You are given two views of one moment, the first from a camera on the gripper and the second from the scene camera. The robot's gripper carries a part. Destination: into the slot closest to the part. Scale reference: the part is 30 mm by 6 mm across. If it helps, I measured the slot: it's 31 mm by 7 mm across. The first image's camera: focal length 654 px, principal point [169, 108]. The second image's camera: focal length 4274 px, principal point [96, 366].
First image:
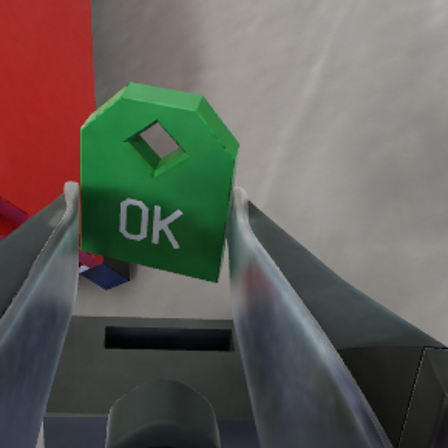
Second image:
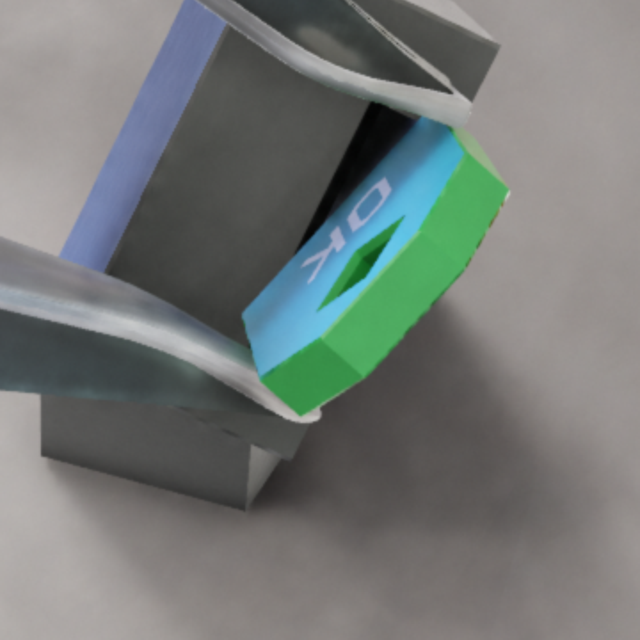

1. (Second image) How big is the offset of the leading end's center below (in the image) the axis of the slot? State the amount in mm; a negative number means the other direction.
-7.3
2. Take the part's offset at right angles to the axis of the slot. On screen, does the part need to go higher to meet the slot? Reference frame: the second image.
No
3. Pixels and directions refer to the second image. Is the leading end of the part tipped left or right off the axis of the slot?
right
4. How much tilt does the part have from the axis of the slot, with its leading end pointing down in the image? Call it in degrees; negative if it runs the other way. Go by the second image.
2
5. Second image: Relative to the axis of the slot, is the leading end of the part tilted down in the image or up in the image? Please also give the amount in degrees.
down, 2°
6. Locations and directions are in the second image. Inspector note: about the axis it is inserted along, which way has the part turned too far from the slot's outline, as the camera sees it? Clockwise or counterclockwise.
clockwise
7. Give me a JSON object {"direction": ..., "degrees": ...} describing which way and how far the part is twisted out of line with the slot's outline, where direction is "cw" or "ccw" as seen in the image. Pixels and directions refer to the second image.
{"direction": "cw", "degrees": 16}
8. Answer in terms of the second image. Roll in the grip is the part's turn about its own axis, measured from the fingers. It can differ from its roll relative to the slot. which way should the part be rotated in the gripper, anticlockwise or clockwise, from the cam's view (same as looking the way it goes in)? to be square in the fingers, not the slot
anticlockwise
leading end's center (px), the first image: [151, 258]
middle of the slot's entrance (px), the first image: [169, 338]
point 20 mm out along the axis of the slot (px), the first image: [174, 273]
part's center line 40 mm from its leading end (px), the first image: [162, 95]
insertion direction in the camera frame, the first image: [-0.06, 0.90, 0.44]
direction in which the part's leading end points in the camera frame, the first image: [-0.06, 0.86, 0.51]
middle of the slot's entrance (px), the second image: [337, 237]
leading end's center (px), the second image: [358, 227]
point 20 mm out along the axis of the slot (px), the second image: [365, 278]
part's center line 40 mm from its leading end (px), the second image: [392, 304]
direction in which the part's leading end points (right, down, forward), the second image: [-0.02, -0.21, 0.98]
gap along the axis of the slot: 28.2 mm
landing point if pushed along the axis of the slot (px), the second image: [318, 173]
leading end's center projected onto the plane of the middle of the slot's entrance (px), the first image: [145, 354]
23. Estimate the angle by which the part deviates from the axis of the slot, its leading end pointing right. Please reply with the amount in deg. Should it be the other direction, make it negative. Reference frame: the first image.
-1
